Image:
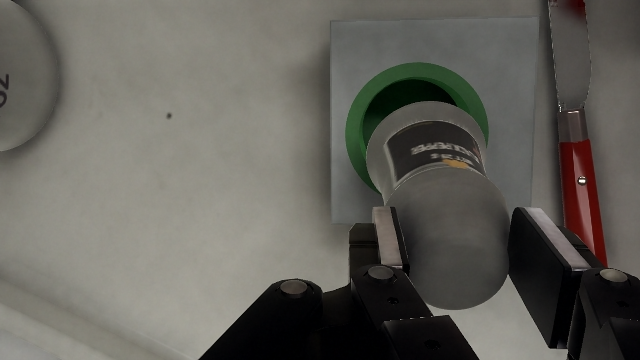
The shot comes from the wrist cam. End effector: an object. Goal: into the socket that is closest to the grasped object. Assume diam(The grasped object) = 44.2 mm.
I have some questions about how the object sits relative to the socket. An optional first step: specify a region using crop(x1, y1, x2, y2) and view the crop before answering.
crop(280, 0, 640, 360)
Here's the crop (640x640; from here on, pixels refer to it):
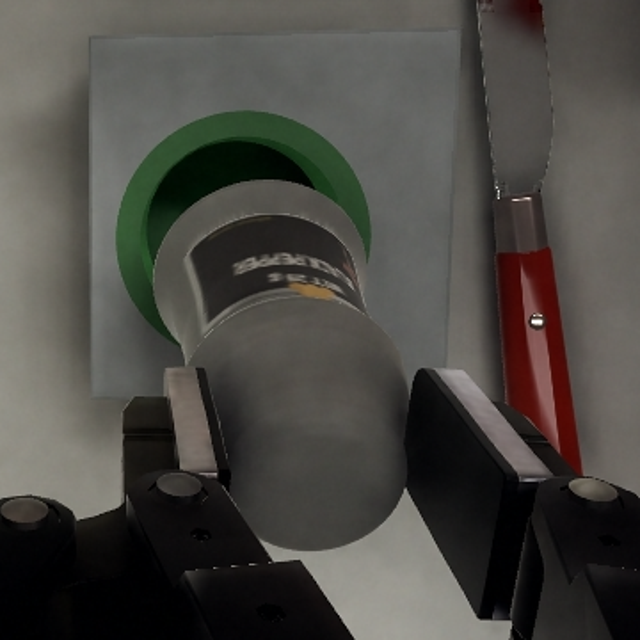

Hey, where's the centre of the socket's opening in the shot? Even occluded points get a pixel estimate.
(241, 239)

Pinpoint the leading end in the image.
(257, 275)

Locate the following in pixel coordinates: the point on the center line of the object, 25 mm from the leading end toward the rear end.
(274, 336)

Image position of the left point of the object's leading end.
(152, 278)

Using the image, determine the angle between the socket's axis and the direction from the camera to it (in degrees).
4.7

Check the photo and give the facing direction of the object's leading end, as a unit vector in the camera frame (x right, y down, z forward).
[0.03, -0.50, 0.86]

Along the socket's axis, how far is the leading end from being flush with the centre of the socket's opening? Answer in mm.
Can't tell exactly from nearly end-on: about 10 to 36 mm. A look from the side would help.

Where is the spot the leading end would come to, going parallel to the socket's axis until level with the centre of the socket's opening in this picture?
(250, 265)

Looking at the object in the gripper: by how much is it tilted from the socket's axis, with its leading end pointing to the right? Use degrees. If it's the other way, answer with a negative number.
-4.3

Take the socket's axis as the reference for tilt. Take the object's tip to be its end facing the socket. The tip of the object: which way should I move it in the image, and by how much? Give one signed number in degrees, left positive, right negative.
-4.3°

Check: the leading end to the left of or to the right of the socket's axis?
Right

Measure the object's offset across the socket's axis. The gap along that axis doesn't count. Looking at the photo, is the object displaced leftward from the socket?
No

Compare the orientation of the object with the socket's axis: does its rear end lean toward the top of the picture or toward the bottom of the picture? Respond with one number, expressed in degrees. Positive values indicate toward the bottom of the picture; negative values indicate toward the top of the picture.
22.0

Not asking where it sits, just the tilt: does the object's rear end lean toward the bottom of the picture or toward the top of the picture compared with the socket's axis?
Down

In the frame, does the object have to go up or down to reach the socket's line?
It has to go up in the frame.

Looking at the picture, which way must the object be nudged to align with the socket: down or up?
Up
